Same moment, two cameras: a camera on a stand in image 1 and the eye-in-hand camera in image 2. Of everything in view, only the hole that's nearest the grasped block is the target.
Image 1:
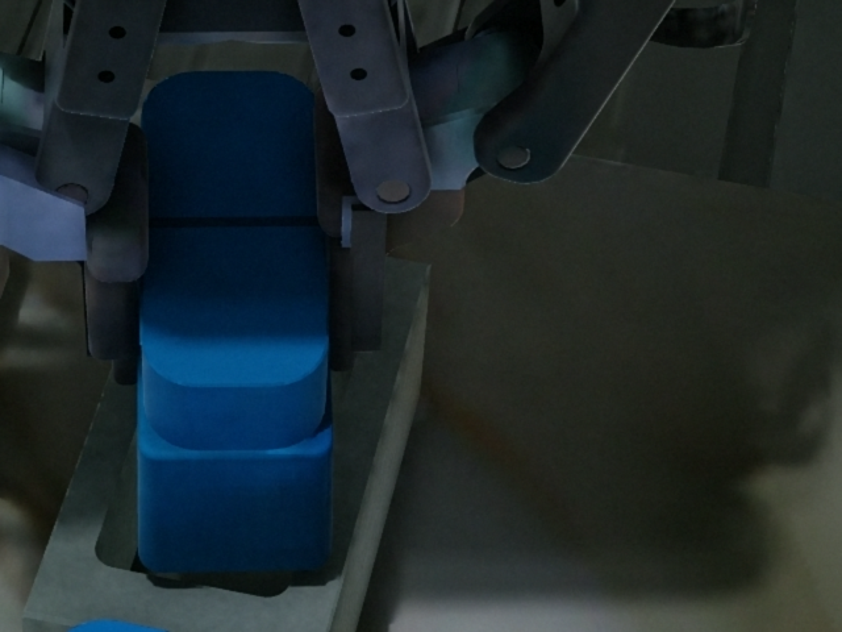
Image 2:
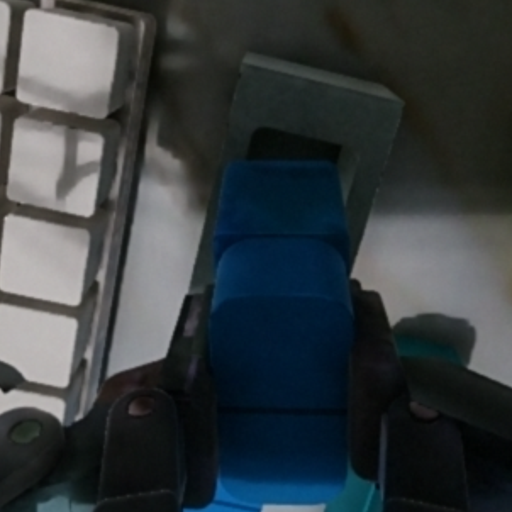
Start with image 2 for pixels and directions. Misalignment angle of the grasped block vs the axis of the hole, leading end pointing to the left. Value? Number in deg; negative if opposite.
-1
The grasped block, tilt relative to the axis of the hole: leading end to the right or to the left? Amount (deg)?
1° right
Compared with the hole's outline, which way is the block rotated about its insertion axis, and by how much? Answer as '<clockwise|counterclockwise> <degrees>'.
counterclockwise 15
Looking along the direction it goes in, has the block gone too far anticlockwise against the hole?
Yes
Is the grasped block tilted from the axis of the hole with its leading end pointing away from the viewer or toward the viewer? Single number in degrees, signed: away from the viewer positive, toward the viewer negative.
-9
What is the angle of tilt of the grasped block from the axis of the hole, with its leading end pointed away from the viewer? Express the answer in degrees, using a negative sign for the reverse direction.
-9
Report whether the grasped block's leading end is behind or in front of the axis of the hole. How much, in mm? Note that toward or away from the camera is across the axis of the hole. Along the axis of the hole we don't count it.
2.6 mm behind
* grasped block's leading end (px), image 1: (232, 408)
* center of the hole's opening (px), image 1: (233, 437)
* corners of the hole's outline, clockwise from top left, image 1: (185, 286), (366, 320), (284, 601), (89, 562)
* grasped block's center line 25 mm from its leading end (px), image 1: (232, 330)
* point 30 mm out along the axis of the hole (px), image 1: (235, 323)
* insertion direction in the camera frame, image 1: [-0.06, 0.67, 0.74]
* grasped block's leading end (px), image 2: (281, 256)
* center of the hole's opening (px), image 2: (281, 233)
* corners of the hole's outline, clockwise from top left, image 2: (254, 123), (361, 150), (306, 333), (208, 310)
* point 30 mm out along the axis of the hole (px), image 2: (283, 278)
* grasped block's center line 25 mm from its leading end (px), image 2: (281, 311)
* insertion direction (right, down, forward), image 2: [0.03, -0.24, 0.97]
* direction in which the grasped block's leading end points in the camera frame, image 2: [0.04, -0.39, 0.92]
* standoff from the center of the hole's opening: 10.9 mm
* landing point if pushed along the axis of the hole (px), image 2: (281, 241)
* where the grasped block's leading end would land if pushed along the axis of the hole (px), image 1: (231, 448)
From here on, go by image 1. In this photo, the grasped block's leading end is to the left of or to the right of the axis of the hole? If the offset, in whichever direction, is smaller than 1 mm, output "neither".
neither
